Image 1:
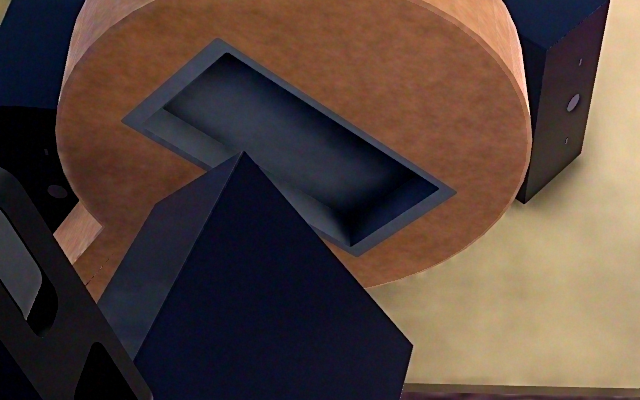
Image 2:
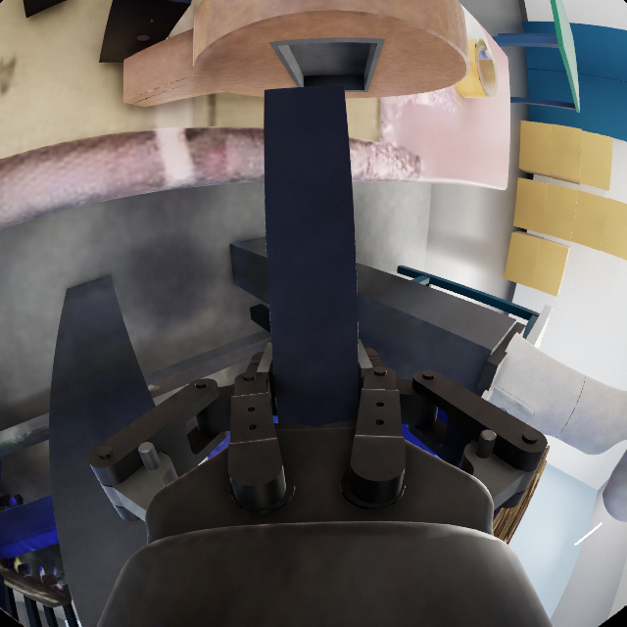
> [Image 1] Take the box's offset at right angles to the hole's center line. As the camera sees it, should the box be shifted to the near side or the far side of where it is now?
the near side

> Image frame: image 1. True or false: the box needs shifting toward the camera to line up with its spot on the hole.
True

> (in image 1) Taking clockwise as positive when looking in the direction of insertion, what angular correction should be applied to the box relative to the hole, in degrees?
-7°

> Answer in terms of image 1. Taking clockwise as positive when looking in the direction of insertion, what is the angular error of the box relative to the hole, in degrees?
7°

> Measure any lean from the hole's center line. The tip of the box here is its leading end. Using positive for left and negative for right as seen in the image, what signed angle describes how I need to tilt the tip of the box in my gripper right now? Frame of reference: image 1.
13°

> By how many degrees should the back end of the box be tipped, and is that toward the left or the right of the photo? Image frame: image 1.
13°, toward the right.

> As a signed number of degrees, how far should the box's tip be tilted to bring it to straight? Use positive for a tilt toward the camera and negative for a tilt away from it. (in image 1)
+15°

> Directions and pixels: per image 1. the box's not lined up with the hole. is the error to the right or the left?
to the left
